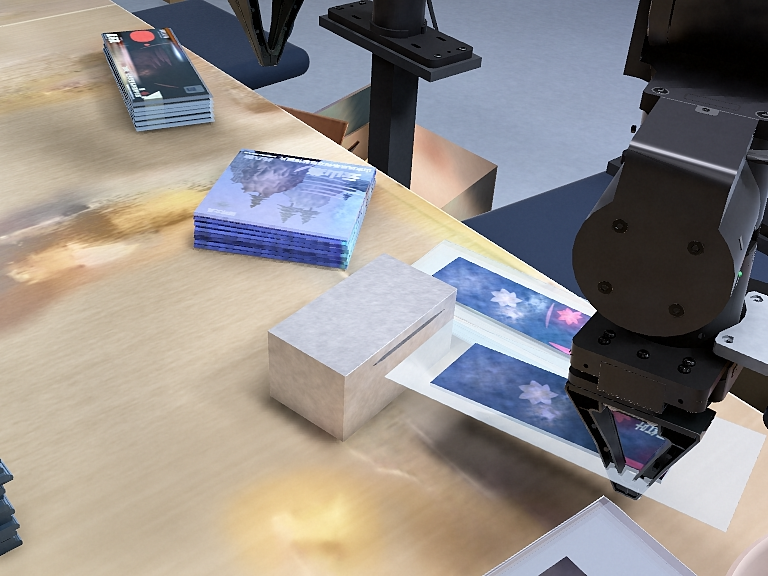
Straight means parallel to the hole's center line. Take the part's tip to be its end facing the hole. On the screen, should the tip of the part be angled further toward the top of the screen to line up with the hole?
Yes

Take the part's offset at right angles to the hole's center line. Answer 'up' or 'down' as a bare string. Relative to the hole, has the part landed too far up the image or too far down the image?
down

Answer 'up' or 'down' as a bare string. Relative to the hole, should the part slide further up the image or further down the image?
up

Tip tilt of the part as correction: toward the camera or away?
As correction, the tip should be tilted 3° toward the camera.
